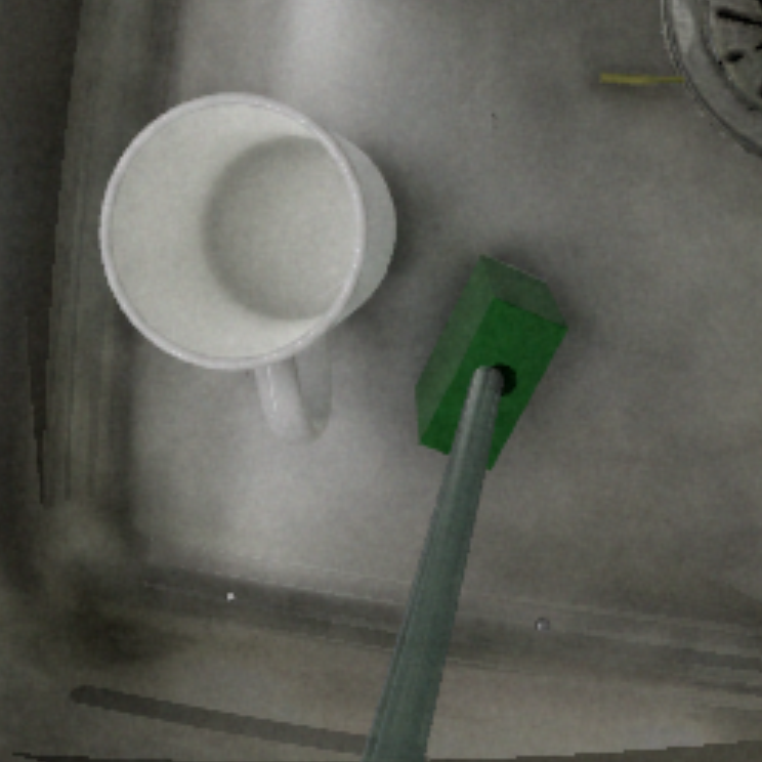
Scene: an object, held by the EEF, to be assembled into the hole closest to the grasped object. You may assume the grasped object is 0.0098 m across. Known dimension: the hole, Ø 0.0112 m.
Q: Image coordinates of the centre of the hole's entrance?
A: (499, 380)

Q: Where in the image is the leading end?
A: (487, 381)

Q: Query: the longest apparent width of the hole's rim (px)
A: 36 px

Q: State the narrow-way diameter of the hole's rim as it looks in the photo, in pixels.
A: 32 px

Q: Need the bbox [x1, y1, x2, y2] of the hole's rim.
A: [481, 363, 517, 396]

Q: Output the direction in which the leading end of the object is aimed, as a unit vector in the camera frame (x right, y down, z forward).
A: [0.17, -0.44, 0.88]

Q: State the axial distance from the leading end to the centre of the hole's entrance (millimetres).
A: 4.4 mm

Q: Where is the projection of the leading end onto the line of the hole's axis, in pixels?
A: (500, 386)

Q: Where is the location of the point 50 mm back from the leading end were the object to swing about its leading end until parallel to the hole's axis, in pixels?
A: (505, 461)

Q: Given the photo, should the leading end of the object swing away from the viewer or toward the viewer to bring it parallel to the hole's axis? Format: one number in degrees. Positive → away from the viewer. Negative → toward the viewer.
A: -5

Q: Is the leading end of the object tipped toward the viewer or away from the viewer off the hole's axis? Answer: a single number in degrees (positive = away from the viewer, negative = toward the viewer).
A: 5

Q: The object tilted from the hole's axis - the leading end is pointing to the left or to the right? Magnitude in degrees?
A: Right, 10 degrees

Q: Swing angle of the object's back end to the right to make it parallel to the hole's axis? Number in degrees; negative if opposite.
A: 10

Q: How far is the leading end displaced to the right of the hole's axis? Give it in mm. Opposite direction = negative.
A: -3.7
